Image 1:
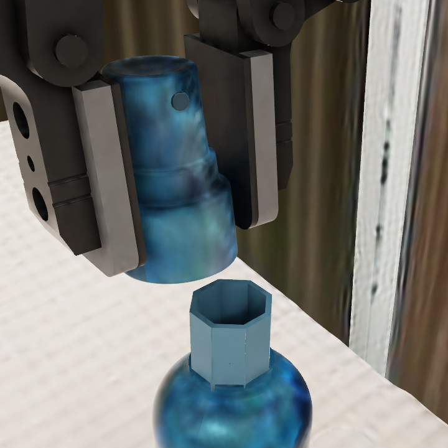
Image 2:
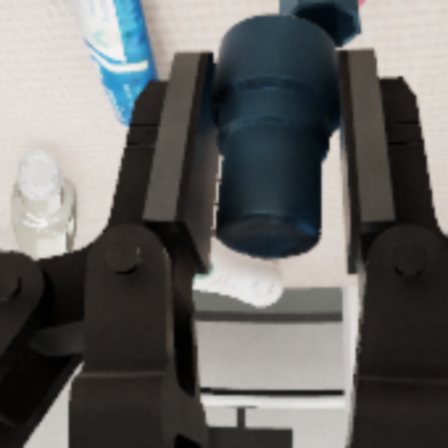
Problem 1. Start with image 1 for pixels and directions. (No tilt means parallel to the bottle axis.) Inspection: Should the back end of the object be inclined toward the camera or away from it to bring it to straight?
The back end should be inclined 7° toward the camera.

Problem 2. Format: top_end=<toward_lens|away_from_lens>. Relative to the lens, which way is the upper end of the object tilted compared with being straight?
top_end=away_from_lens

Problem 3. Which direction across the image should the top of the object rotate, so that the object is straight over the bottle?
Right

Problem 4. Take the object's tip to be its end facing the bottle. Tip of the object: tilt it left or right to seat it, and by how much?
Left by 3°

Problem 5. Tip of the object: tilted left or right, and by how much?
Right by 3°

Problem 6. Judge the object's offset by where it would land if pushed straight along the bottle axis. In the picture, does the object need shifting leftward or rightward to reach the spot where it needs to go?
It needs shifting rightward.

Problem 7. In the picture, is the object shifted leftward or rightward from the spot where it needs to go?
It's shifted leftward.
